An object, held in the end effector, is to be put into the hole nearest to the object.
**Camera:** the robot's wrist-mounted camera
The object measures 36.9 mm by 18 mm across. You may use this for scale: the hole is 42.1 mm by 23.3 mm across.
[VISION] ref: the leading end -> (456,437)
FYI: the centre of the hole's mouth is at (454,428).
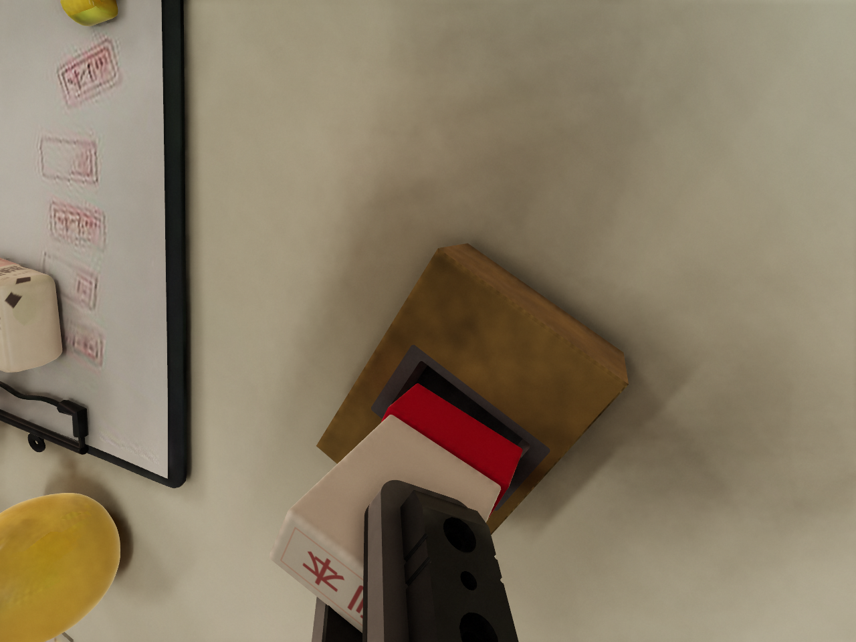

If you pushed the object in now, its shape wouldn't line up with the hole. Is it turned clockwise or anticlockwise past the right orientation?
It's turned anticlockwise past it.
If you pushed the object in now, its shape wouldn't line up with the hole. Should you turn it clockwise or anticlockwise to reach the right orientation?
Turn it clockwise.
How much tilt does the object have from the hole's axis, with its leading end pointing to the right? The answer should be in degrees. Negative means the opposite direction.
1
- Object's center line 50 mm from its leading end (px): (381,541)
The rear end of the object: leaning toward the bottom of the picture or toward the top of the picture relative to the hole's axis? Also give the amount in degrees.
0°
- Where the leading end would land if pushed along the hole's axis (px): (460,430)
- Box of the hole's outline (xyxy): [385, 359, 531, 495]
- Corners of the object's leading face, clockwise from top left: (417,381), (523,448), (495,493), (395,426)
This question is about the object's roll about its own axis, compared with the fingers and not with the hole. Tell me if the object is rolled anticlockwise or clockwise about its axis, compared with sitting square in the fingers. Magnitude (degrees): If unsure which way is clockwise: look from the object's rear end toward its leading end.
Anticlockwise, 8°
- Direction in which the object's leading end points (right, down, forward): [0.36, -0.20, 0.91]
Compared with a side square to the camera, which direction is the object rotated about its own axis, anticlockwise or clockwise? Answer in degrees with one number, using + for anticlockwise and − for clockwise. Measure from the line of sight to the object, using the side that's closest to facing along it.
5
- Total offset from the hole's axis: 2.0 mm
